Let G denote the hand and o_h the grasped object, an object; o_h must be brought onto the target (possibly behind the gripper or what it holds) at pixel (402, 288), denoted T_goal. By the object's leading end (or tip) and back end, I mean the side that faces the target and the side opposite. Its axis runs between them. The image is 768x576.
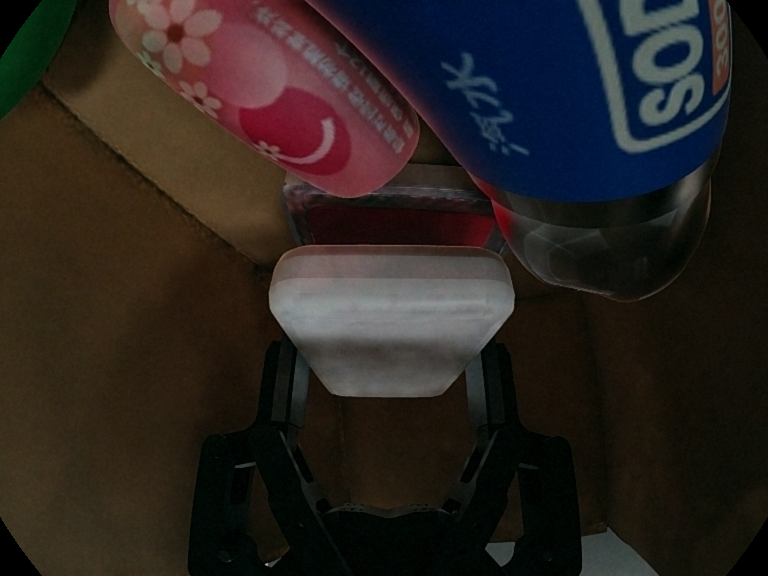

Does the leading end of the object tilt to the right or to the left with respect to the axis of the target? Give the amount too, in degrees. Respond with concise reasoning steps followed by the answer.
Leading end at [388, 323]
20 mm back along its center line: [387, 370]
If it were straight, that would be at [387, 371]
The difference has a component of 0.2 px to the right
At about 2.6 px/mm, that's 0.2 / 2.6 = 0.1 mm
Its back end leans asin(0.1 / 20) = 0° that way
Final answer: 0 degrees
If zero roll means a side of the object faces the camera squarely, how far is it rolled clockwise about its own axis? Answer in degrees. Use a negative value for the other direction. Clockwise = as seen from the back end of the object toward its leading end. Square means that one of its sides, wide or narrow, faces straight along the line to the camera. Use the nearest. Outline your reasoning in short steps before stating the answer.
Across its leading end, its midline runs from [314, 321] to [460, 323]
Square to the camera, that would run from [315, 322] to [461, 322]
So it's rolled about 1° clockwise
Final answer: 1
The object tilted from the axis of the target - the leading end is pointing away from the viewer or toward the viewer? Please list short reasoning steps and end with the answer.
Leading end at [388, 323]
20 mm back along its center line: [387, 370]
If it were straight, that would be at [387, 371]
The difference has a component of 0.9 px toward the viewer
At about 0.5 px/mm, that's 0.9 / 0.5 = 1.8 mm
Its back end leans asin(1.8 / 20) = 5° that way, so its leading end points away from the viewer
Final answer: Away
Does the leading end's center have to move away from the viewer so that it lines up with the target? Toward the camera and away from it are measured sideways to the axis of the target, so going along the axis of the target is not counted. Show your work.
Leading end at [388, 323], target at [402, 288]
Gap along the axis ≈ 21.8 mm
Pushed straight on, it lands at [388, 276]
Its miss has a component of 12.5 px toward the viewer
Scale that way ≈ 1.02 px/mm
Offset = 12.5 / 1.02 = 12.3 mm
Final answer: Yes
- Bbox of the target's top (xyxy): [276, 194, 543, 331]
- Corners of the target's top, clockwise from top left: [276, 194], [543, 203], [458, 331], [331, 330]
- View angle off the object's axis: 65 degrees
